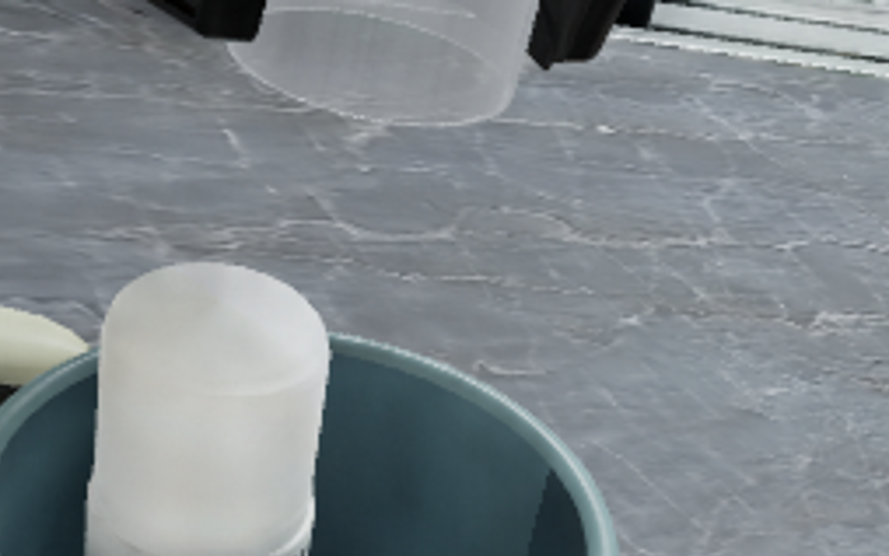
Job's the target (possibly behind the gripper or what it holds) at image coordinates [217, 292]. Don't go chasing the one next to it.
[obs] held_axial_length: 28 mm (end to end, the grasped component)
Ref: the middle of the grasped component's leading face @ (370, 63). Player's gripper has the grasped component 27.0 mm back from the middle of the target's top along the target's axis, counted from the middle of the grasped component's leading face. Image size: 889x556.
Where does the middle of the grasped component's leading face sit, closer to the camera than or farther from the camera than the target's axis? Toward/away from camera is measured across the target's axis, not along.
closer

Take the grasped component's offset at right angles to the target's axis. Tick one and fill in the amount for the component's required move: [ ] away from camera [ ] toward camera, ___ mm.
Away from camera, 4.6 mm

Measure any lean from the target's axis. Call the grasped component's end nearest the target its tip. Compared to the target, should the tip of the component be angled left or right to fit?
Right.

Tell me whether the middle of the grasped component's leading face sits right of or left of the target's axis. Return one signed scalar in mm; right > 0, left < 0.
11.6

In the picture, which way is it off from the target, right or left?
right
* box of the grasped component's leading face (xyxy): [224, 7, 512, 127]
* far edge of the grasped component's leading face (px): (371, 14)
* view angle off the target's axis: 60°
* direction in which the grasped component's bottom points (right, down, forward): [-0.17, 0.77, 0.62]
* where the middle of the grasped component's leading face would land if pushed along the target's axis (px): (330, 330)
